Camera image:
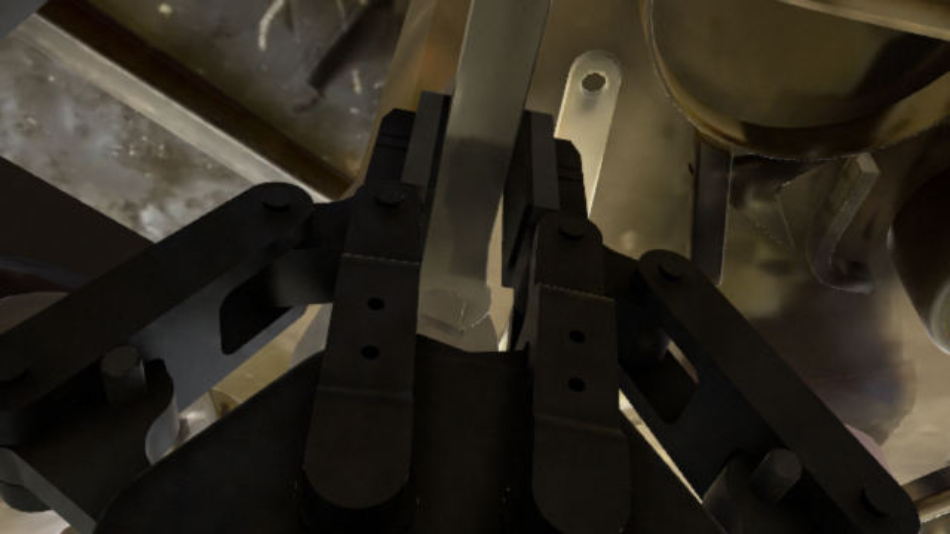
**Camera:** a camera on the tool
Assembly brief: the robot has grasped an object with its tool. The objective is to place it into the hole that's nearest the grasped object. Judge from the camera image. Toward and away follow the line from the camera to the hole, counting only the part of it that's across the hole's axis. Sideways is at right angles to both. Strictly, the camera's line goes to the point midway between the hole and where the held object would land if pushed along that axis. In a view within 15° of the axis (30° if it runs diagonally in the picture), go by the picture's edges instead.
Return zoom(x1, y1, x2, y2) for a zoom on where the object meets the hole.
zoom(290, 0, 810, 520)
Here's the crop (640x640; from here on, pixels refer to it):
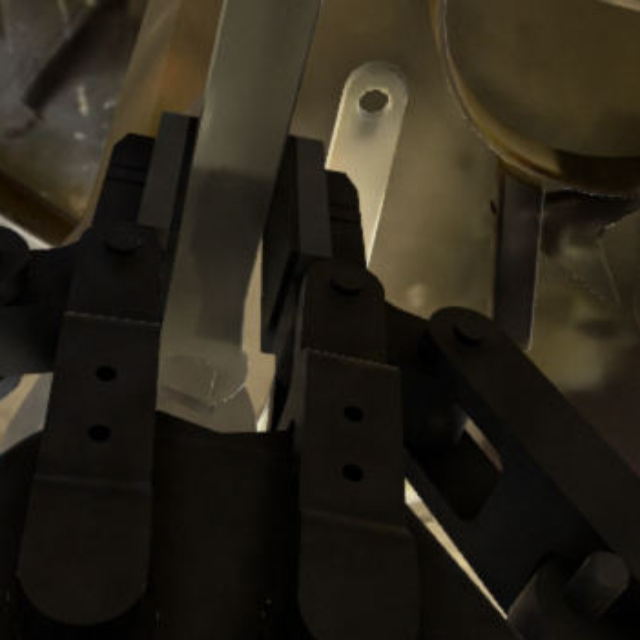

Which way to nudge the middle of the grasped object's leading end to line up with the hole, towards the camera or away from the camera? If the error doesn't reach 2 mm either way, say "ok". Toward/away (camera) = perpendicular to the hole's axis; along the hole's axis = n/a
Away

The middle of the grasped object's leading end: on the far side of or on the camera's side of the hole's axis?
Camera's side

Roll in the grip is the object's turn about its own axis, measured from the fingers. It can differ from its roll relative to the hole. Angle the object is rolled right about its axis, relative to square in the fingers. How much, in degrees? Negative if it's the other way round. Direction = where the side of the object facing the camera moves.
-1

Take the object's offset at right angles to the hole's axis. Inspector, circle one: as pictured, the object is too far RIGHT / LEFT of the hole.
Right

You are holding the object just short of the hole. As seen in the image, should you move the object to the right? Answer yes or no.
No

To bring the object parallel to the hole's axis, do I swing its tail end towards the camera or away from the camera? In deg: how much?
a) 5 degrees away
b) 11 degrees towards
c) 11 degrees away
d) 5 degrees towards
c

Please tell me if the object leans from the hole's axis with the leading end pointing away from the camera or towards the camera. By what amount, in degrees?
11 degrees away

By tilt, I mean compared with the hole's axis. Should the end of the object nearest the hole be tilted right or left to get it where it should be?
left

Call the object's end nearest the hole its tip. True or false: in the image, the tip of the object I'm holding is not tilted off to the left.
True
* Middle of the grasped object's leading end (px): (180, 395)
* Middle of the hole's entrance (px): (162, 391)
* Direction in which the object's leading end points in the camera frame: [-0.18, 0.68, 0.71]
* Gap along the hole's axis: 5.6 mm
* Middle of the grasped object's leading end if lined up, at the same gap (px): (173, 377)
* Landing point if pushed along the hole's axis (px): (169, 409)
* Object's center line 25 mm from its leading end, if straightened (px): (234, 328)
